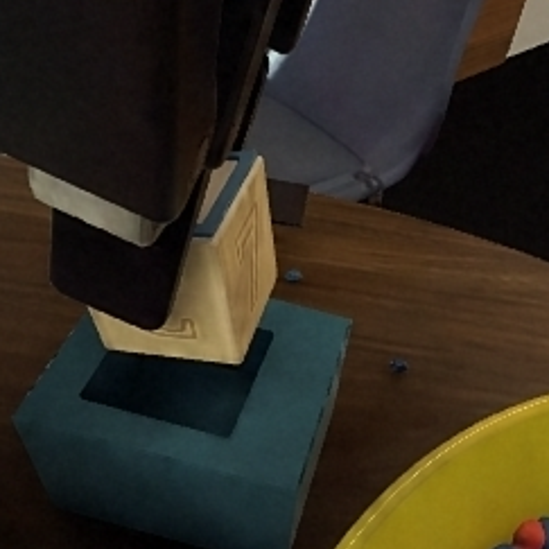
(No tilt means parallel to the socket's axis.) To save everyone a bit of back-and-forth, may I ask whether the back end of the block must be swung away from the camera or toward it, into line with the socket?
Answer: Toward
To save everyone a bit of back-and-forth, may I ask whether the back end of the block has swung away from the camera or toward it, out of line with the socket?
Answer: Away
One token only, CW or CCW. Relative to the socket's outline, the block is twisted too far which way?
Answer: CCW
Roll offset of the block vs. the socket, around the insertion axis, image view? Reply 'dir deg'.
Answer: ccw 2
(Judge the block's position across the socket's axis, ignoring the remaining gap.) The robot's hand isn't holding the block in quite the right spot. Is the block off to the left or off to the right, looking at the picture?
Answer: It's off to the right.
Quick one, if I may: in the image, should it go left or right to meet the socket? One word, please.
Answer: left
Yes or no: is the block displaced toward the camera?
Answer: No
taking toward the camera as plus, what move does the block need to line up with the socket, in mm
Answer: +6 mm
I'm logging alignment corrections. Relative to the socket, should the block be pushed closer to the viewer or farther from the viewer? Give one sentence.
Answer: It should be pushed closer to the viewer.
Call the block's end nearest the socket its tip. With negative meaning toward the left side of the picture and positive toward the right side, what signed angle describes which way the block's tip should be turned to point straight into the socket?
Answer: -9°
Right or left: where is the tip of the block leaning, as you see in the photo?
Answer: right
